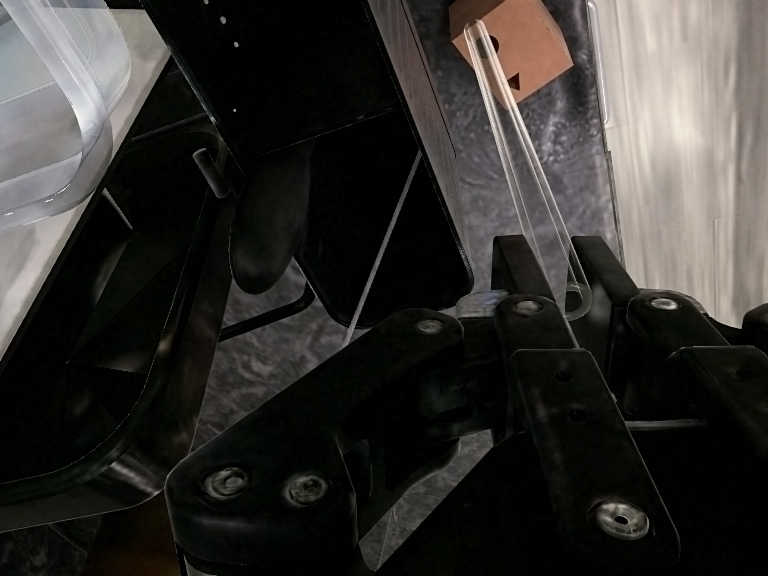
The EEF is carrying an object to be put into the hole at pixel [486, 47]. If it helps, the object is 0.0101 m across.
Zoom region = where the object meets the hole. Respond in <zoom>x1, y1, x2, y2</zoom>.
<zoom>410, 0, 520, 110</zoom>
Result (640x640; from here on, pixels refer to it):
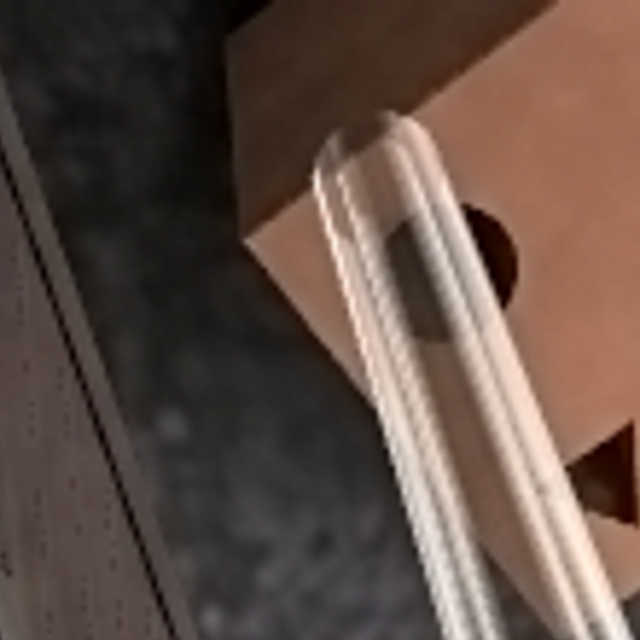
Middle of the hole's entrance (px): (446, 273)
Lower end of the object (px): (377, 179)
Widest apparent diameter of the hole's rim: 147 px
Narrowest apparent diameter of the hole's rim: 133 px
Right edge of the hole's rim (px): (517, 258)
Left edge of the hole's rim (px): (375, 289)
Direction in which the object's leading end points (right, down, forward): [0.01, -0.58, 0.82]
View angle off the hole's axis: 24 degrees
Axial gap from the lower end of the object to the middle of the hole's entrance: 0.8 mm
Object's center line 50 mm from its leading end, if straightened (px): (419, 475)
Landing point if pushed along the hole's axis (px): (377, 174)
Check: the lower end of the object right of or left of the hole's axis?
Left
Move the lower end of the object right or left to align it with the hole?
Right
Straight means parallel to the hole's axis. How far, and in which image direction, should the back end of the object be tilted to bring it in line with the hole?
3° to the left
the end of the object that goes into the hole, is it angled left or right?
left
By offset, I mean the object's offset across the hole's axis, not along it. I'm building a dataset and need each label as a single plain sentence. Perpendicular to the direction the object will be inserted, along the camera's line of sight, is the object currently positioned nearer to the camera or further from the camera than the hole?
It is positioned nearer to the camera.
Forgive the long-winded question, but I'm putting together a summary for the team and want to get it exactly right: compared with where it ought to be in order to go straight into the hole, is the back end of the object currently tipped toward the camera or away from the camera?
Toward
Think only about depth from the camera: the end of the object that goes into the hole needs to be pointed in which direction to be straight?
Toward the camera
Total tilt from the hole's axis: 8 degrees
